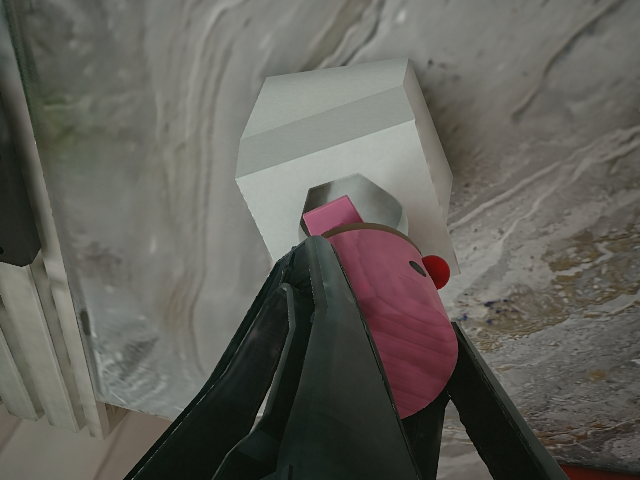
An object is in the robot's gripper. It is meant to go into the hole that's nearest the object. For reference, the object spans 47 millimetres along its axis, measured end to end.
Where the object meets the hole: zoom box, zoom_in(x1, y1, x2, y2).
zoom_in(190, 90, 450, 350)
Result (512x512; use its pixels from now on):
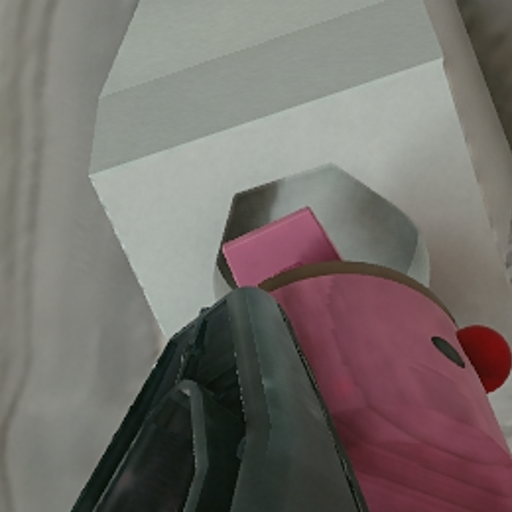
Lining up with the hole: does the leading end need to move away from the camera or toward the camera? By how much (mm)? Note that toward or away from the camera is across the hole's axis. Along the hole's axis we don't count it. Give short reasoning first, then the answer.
Leading end at (311, 308), hole at (321, 279)
Gap along the axis ≈ 7.0 mm
Pushed straight in, it lands at (307, 279)
Its miss has a component of 1.9 px toward the camera
Scale that way ≈ 6.29 px/mm
Offset = 1.9 / 6.29 = 0.3 mm
=> Away, 0.3 mm
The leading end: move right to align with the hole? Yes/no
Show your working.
Leading end at (311, 308), hole at (321, 279)
Gap along the axis ≈ 7.0 mm
Pushed straight in, it lands at (307, 279)
Its miss has a component of 14.1 px left
Scale that way ≈ 7.47 px/mm
Offset = 14.1 / 7.47 = 1.9 mm
=> Yes
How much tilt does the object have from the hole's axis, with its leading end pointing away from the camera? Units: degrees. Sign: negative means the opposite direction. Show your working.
If it were straight, the object would be seen about 34° from end-on
It's seen about 33° from end-on
Its rear end leans 34 - 33 = 1° toward the camera, so its leading end points away from the camera
=> 1
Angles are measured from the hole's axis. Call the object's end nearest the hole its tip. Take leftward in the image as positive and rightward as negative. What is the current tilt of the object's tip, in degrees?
4°
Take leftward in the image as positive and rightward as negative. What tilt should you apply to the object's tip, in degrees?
-4°
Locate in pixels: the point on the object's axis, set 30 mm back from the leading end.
(348, 450)
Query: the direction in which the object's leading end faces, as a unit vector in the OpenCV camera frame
[-0.10, -0.52, 0.85]
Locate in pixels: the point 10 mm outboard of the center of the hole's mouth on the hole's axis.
(327, 321)
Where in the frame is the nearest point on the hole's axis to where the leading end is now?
(325, 308)
